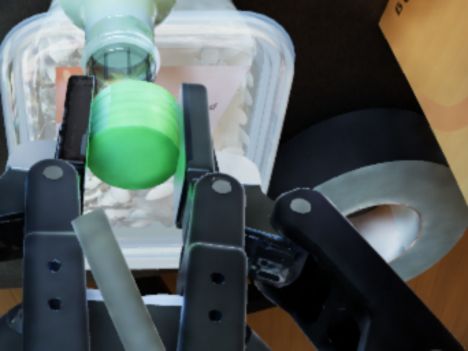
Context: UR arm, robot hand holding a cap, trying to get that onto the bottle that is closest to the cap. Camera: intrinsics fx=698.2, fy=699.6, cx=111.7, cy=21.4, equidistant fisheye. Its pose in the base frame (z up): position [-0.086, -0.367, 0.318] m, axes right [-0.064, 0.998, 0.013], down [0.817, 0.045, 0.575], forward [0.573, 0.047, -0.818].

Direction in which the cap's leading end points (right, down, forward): [0.06, -0.58, 0.81]

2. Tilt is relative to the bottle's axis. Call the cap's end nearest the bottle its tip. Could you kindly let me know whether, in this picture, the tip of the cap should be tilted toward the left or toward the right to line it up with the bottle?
The tip should be tilted toward the left.

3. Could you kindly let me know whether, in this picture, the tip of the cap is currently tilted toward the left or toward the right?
The tip is tilted toward the right.
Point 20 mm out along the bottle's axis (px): (123, 147)

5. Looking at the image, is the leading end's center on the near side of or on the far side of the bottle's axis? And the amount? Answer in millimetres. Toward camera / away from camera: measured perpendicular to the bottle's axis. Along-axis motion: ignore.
6.5 mm to the near side

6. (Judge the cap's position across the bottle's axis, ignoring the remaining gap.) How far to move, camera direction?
6.5 mm away from the camera.

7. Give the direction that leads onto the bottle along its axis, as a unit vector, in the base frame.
[0.00, 0.00, -1.00]

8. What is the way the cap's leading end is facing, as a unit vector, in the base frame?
[-0.01, 0.08, -1.00]
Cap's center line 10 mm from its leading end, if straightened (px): (136, 139)

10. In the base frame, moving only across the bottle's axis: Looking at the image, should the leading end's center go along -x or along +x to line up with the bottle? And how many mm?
6.9 mm +x
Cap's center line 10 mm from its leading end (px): (133, 139)
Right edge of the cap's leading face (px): (180, 114)
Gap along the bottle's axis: 13.7 mm

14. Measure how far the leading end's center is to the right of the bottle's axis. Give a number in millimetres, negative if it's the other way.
3.6

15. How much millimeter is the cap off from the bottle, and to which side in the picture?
3.6 mm to the right
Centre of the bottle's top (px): (122, 100)
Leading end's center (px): (135, 114)

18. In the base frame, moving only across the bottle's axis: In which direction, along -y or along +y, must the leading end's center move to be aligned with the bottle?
-y
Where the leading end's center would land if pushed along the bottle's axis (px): (133, 83)
